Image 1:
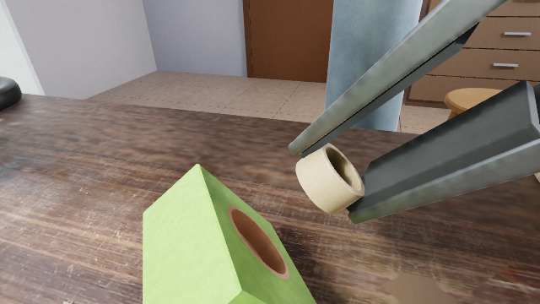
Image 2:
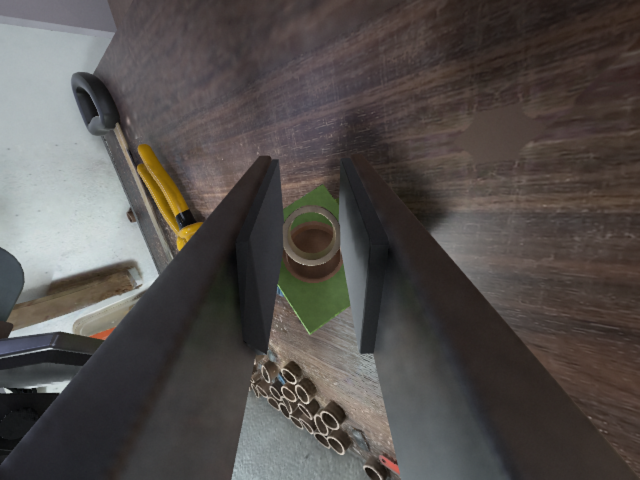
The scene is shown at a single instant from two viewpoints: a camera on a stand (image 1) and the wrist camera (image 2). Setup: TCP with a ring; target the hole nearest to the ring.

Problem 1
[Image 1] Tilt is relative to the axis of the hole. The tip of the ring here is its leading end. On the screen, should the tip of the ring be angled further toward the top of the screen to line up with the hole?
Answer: No
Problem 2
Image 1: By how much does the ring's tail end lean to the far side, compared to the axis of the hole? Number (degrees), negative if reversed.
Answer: -23
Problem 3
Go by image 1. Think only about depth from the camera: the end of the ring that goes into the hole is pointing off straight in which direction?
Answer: Away from the camera
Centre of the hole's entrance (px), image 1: (258, 239)
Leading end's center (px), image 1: (317, 186)
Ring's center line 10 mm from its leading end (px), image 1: (341, 169)
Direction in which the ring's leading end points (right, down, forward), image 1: [-0.68, 0.60, 0.43]
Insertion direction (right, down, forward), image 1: [-0.74, 0.67, 0.02]
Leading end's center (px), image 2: (311, 232)
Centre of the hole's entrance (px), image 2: (313, 251)
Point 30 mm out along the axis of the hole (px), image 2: (310, 232)
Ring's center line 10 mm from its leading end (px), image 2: (311, 235)
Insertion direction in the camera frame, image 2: [0.01, 0.26, 0.97]
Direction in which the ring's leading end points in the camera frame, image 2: [-0.02, -0.15, 0.99]
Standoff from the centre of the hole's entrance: 25.4 mm
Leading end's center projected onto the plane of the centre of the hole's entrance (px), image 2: (313, 247)
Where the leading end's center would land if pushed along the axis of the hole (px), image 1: (259, 238)
